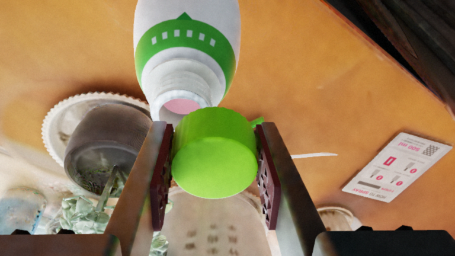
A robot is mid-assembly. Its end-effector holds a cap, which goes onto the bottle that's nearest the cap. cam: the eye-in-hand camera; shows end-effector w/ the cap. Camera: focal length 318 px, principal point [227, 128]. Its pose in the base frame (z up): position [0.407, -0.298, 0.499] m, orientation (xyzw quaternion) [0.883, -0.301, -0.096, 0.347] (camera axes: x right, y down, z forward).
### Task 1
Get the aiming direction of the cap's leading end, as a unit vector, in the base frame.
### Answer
[-0.06, -0.06, -1.00]

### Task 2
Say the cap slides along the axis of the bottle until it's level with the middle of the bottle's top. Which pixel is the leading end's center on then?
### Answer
[213, 114]

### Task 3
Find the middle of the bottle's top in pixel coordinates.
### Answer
[180, 114]

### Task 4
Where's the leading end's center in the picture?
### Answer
[214, 140]

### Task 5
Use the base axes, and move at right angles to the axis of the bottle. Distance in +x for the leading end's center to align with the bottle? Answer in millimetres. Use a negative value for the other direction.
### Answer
-10.7

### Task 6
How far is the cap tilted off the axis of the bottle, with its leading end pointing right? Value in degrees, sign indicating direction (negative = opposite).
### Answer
0

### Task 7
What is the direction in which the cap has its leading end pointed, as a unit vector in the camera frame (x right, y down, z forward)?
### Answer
[-0.05, -0.61, 0.79]

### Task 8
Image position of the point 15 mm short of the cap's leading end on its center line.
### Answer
[214, 168]

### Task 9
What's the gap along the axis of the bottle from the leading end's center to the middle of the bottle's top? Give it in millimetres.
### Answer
15.7 mm

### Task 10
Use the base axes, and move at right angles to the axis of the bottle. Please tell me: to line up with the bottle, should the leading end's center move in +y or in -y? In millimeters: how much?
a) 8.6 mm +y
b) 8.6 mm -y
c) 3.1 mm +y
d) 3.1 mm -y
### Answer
a

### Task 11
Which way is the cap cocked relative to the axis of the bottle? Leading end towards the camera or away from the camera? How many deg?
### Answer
Away, 5°

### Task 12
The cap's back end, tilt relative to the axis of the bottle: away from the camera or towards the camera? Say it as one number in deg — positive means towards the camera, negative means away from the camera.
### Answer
5

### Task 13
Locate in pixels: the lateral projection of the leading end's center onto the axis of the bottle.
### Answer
[178, 140]
